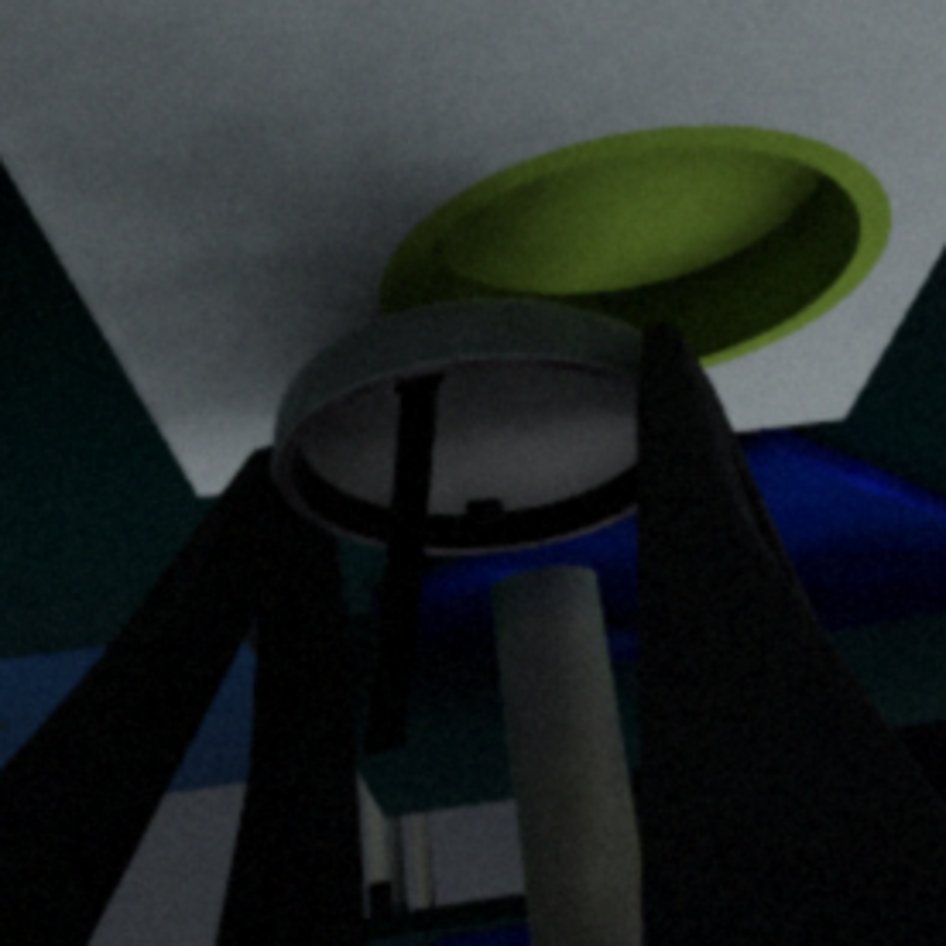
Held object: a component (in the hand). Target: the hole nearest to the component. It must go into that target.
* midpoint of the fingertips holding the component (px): (477, 417)
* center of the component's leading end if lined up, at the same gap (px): (651, 353)
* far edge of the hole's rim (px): (639, 372)
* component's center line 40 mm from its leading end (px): (506, 752)
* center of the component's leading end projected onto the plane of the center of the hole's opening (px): (472, 325)
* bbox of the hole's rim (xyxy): [410, 147, 860, 378]
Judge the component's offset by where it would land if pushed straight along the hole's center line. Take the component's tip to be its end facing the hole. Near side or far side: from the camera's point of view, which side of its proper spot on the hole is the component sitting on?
Far side
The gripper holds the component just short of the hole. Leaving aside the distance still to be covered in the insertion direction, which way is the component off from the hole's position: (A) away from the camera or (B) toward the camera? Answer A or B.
A
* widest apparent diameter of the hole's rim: 455 px
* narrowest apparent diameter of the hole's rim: 218 px
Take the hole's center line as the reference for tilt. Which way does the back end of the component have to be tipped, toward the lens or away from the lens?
Away from the lens
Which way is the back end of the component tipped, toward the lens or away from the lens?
Toward the lens
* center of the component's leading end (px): (481, 399)
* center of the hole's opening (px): (636, 279)
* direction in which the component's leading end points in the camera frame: [-0.09, -0.77, 0.63]
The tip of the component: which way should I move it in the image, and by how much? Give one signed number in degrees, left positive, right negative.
2°
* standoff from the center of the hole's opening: 9.9 mm
